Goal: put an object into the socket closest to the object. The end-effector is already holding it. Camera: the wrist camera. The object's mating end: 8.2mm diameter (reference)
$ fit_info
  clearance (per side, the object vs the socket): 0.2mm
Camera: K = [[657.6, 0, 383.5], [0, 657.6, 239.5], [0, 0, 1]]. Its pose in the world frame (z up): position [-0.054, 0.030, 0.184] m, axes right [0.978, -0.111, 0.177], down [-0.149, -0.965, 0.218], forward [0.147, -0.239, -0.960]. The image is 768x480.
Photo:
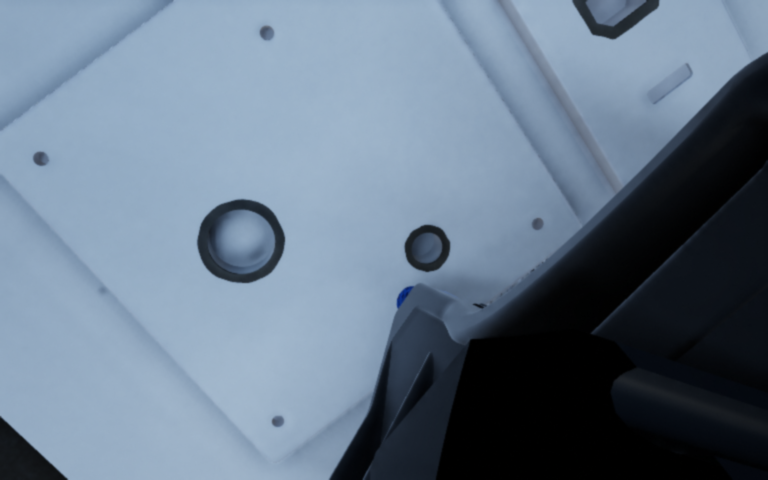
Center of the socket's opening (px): (427, 248)
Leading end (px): (411, 301)
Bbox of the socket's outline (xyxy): [411, 232, 443, 264]
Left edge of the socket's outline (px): (411, 249)
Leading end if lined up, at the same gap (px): (439, 260)
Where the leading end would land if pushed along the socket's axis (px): (401, 286)

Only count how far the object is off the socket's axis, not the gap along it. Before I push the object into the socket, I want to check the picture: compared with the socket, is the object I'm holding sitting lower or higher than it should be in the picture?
lower

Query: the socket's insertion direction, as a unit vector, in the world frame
[0.00, 0.00, -1.00]

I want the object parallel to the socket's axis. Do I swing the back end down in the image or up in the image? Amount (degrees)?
Down, 7°

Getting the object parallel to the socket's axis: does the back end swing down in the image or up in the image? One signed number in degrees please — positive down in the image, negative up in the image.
7

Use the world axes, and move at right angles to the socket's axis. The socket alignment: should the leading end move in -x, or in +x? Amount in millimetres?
+x, 8 mm

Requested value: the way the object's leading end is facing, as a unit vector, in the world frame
[-0.06, -0.12, -0.99]
